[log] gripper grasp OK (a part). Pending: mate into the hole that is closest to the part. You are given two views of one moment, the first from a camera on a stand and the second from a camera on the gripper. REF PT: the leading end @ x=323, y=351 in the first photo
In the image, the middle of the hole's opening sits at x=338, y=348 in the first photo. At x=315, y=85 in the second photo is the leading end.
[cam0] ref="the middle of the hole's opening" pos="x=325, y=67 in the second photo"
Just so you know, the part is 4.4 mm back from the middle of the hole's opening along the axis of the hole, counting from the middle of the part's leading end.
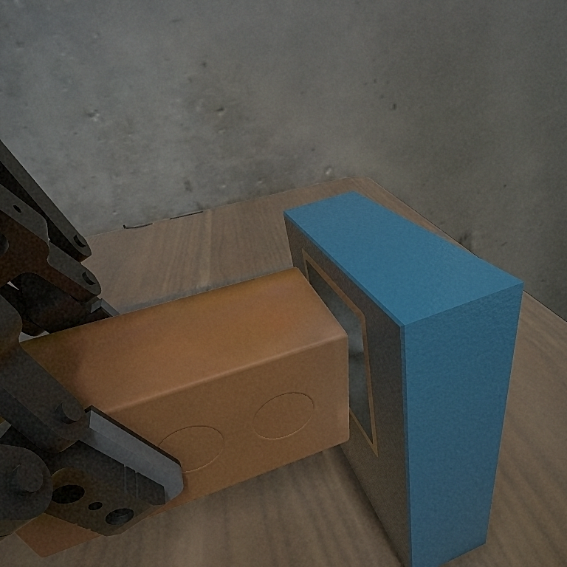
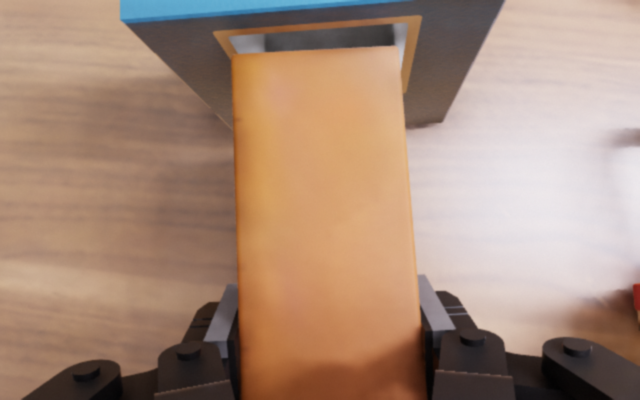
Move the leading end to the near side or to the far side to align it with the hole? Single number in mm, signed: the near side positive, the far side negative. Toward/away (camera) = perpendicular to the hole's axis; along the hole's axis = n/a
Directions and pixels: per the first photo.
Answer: +4

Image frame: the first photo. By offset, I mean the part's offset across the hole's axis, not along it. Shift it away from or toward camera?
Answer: Toward

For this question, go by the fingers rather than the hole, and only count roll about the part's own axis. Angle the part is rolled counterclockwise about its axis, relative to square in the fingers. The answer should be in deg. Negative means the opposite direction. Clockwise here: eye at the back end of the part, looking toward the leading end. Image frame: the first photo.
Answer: -0.3

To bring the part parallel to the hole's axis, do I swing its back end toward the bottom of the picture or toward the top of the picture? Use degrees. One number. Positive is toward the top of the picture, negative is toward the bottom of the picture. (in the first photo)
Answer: -1.6

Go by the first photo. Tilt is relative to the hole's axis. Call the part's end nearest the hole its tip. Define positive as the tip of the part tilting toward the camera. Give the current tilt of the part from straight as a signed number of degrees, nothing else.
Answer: -2.7

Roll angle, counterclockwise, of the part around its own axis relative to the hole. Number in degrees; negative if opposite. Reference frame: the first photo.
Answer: -5.0

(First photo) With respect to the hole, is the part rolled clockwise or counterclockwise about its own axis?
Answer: Clockwise

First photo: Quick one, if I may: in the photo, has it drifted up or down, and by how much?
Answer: Up, 1 mm

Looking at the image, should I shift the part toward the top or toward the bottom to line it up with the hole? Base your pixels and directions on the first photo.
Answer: Shift it toward the bottom of the image.

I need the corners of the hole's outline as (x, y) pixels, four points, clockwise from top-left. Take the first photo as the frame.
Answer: x=305, y=258, x=360, y=320, x=373, y=445, x=323, y=366

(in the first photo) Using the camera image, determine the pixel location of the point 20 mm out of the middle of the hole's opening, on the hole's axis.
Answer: x=283, y=368

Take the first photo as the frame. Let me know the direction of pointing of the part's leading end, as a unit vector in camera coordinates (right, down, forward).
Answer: [0.94, -0.26, 0.21]

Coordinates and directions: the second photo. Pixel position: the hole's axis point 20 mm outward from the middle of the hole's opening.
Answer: x=328, y=138

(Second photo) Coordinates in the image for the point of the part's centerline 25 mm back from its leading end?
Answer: x=320, y=173

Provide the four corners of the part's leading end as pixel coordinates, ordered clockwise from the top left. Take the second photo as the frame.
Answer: x=230, y=52, x=399, y=43, x=378, y=110, x=254, y=117

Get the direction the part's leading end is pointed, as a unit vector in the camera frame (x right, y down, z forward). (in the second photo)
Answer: [-0.05, -0.98, 0.17]

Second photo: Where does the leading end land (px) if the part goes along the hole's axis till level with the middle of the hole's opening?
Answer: x=315, y=70

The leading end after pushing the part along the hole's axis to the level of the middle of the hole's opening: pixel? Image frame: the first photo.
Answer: x=335, y=347
